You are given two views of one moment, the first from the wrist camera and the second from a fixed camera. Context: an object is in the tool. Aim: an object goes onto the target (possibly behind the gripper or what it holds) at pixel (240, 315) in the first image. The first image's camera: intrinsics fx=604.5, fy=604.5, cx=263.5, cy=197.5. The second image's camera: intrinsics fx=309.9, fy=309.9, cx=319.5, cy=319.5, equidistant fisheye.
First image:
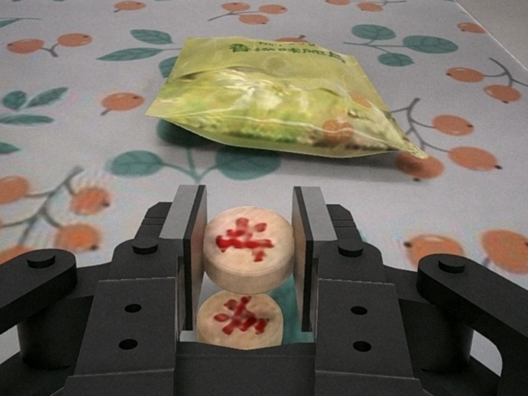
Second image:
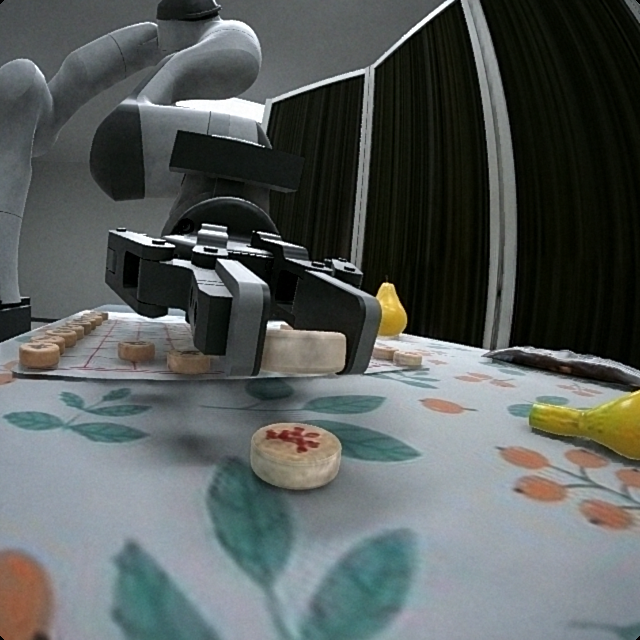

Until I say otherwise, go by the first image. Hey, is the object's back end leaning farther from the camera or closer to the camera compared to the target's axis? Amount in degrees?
closer, 7°
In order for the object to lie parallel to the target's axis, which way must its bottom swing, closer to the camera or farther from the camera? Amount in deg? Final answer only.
closer, 7°
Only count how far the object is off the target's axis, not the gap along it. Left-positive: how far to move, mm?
2.3 mm
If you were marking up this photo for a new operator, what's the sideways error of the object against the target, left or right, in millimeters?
Right, 2.3 mm
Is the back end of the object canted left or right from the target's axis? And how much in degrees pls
0°
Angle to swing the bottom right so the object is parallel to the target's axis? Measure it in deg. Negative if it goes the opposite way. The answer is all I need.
0
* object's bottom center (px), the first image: (248, 261)
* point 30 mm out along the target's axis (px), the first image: (240, 231)
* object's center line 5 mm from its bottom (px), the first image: (248, 248)
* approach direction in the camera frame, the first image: [-0.03, 0.83, 0.56]
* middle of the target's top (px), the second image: (297, 438)
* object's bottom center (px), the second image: (295, 368)
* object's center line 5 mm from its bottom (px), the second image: (296, 349)
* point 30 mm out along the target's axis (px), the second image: (307, 329)
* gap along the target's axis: 20.0 mm
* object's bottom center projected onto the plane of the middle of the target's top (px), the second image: (289, 439)
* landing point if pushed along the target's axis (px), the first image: (248, 315)
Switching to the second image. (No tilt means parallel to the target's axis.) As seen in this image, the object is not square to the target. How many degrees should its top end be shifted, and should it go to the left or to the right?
3 degrees, to the right
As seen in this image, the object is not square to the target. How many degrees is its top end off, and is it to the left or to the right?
3 degrees, to the left
